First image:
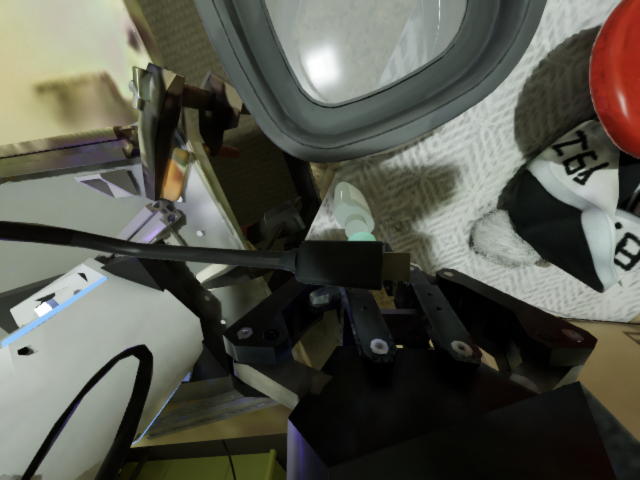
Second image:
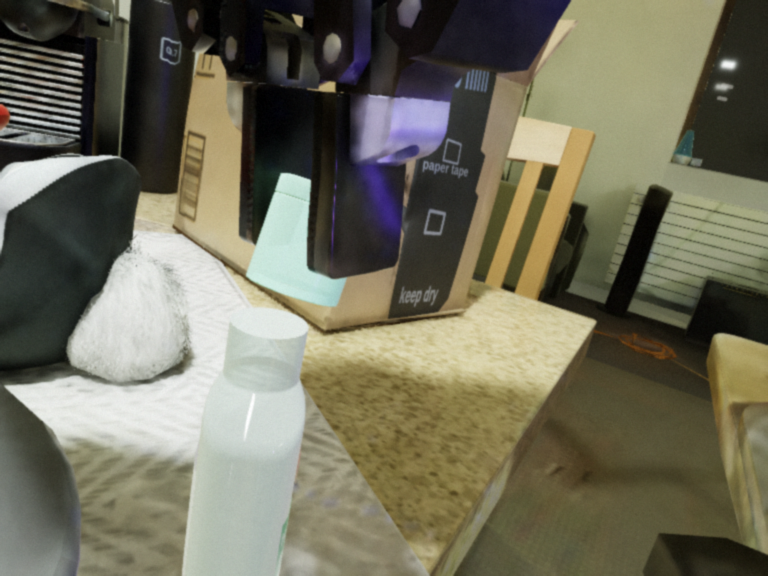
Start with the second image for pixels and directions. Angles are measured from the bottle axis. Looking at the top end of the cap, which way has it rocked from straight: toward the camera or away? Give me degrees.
Away from the camera, 12°
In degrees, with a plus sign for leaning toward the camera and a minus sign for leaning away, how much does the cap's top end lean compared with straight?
-12°
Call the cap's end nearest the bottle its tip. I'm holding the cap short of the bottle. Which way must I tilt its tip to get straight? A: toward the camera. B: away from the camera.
B
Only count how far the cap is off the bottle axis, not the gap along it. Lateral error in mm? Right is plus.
3.8 mm
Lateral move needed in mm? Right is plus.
-3.8 mm
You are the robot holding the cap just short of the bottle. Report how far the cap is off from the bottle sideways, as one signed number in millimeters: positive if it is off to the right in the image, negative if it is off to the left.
+3.8 mm
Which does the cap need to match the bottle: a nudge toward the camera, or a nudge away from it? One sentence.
It needs a nudge toward the camera.
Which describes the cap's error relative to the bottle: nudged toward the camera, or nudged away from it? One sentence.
It's nudged away from the camera.
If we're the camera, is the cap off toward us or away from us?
away from us
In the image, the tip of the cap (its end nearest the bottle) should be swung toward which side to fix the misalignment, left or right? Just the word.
right
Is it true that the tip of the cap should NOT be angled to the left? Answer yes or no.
yes
